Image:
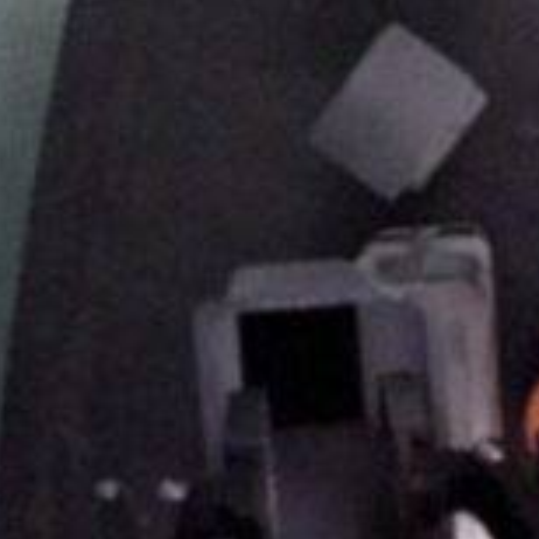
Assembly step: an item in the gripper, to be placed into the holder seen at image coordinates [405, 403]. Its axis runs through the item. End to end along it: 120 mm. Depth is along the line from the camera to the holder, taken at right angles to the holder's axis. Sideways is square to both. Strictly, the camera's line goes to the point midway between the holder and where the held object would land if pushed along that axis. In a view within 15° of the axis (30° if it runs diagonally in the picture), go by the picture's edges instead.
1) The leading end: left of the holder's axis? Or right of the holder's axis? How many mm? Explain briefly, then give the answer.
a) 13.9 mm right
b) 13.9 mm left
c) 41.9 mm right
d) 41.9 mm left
Leading end at (299,346), holder at (405,403)
Gap along the axis ≈ 13.0 mm
Pushed straight in, it lands at (306,337)
Its miss has a component of 117.7 px left
Scale that way ≈ 2.81 px/mm
Offset = 117.7 / 2.81 = 41.9 mm
Answer: d
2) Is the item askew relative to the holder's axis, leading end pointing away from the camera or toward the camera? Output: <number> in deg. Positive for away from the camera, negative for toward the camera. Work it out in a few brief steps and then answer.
Leading end at (299,346)
50 mm back along its center line: (308,376)
If it were straight, that would be at (262,388)
The difference has a component of 30.5 px toward the camera
At about 3.23 px/mm, that's 30.5 / 3.23 = 9.4 mm
Its rear end leans asin(9.4 / 50) = 11° that way, so its leading end points away from the camera
Answer: 11
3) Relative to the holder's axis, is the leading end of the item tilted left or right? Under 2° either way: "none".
left
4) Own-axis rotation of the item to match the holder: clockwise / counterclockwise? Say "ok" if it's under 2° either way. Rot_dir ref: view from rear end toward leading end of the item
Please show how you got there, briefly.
Across its leading end, its midline runs from (236,351) to (361,340)
Matched to the holder, that would run from (236,351) to (361,340)
So it's rolled about 0°
Answer: ok
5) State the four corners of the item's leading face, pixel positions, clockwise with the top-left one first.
(229,267), (355,257), (367,421), (243,432)
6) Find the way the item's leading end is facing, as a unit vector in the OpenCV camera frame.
[-0.07, 0.11, 0.99]
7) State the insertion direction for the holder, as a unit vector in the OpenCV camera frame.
[0.19, 0.03, 0.98]
